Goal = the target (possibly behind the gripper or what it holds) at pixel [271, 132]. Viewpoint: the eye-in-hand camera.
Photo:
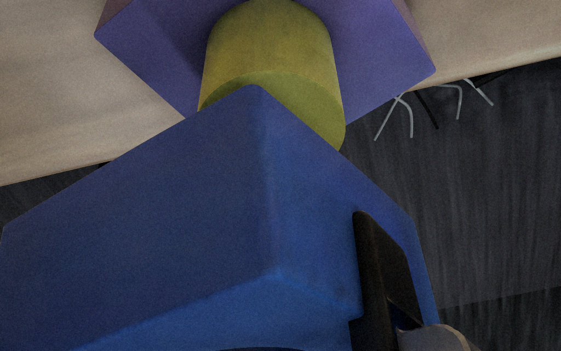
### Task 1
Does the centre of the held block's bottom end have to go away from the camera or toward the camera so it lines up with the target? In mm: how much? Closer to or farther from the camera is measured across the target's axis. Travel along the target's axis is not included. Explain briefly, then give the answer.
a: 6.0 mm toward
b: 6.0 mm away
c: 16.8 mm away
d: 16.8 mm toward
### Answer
Leading end at x=225, y=223, target at x=271, y=132
Gap along the axis ≈ 16.0 mm
Pushed straight on, it lands at x=226, y=179
Its miss has a component of 46.6 px away from the camera
Scale that way ≈ 2.77 px/mm
Offset = 46.6 / 2.77 = 16.8 mm
Final answer: d

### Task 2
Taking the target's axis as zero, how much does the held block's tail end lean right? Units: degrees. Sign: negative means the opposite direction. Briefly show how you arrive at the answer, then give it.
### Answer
Leading end at x=225, y=223
30 mm back along its center line: x=232, y=339
If it were straight, that would be at x=222, y=328
The difference has a component of 9.6 px right
At about 4.52 px/mm, that's 9.6 / 4.52 = 2.1 mm
Its tail end leans asin(2.1 / 30) = 4° that way, so its leading end points left
Final answer: 4

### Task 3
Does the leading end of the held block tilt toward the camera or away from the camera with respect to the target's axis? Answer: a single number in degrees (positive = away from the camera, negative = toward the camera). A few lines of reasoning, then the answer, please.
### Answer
Leading end at x=225, y=223
30 mm back along its center line: x=232, y=339
If it were straight, that would be at x=222, y=328
The difference has a component of 14.0 px away from the camera
At about 2.34 px/mm, that's 14.0 / 2.34 = 6.0 mm
Its tail end leans asin(6.0 / 30) = 12° that way, so its leading end points toward the camera
Final answer: -12

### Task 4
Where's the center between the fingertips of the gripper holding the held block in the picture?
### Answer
x=237, y=262

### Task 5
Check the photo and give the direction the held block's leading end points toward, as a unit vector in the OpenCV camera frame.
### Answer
[-0.11, -0.83, 0.55]
